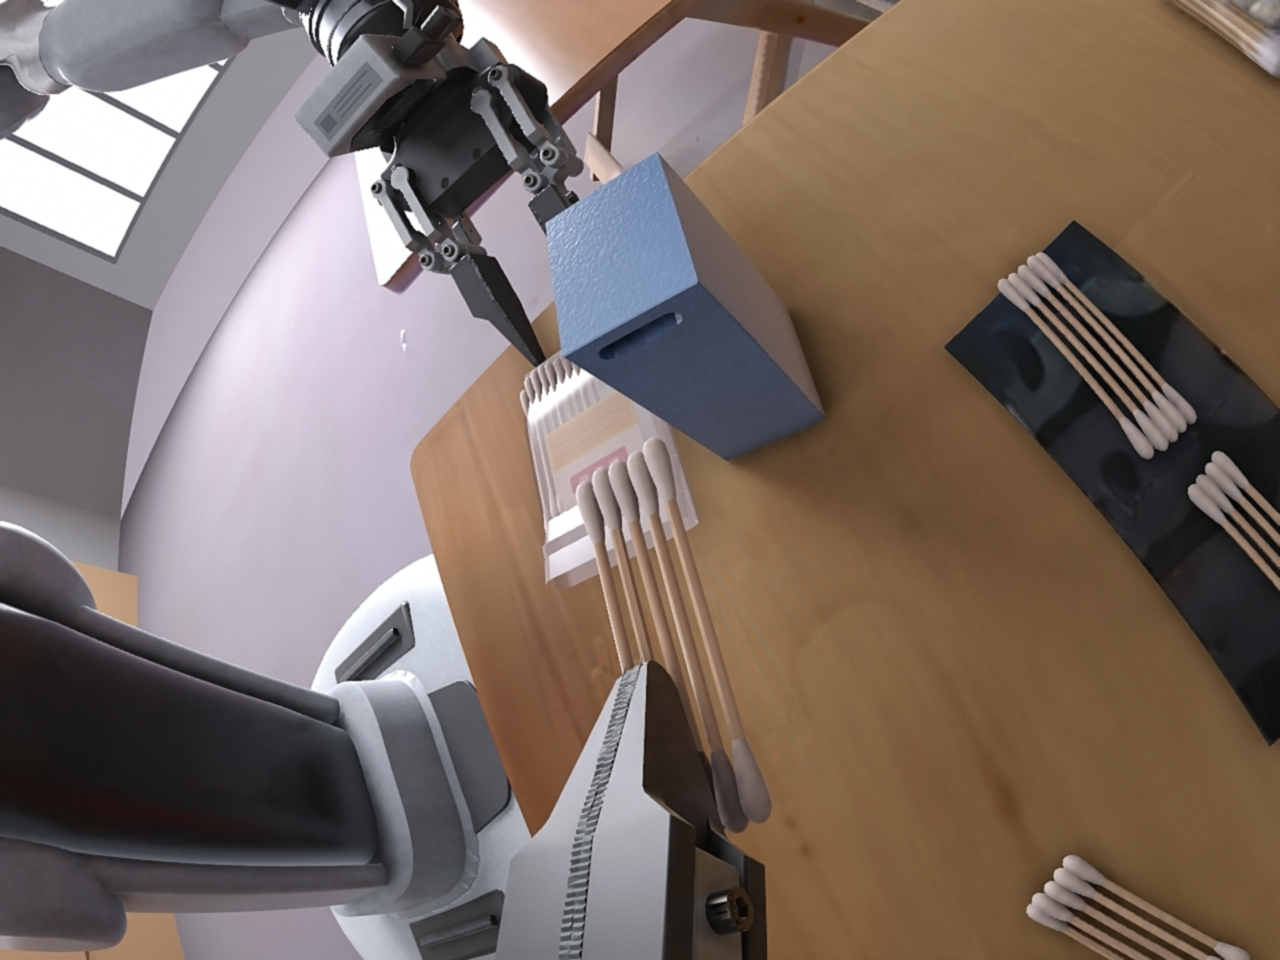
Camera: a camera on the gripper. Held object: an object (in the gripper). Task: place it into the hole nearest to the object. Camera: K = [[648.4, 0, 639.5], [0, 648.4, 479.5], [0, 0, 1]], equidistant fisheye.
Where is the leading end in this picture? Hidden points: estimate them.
[619, 459]

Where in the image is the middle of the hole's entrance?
[640, 337]

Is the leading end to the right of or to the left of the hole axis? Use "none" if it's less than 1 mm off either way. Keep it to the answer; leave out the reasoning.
Left

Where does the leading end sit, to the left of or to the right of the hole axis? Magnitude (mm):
9.0 mm left

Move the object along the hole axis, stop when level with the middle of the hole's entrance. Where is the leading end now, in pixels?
[596, 326]

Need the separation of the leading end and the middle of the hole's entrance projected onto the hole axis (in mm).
32.0

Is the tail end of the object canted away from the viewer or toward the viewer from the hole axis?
Toward

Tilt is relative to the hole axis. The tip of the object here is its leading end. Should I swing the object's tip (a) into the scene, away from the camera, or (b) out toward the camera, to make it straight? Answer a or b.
b

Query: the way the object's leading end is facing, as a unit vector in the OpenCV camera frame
[-0.23, -0.84, 0.48]

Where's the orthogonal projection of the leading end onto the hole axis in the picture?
[667, 465]

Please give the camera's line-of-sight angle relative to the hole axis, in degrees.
53.7

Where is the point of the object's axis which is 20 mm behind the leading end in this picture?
[643, 553]

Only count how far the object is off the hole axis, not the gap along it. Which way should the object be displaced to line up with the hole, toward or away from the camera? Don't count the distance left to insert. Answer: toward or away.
away

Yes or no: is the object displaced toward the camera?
Yes

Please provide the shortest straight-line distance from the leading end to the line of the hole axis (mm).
11.3
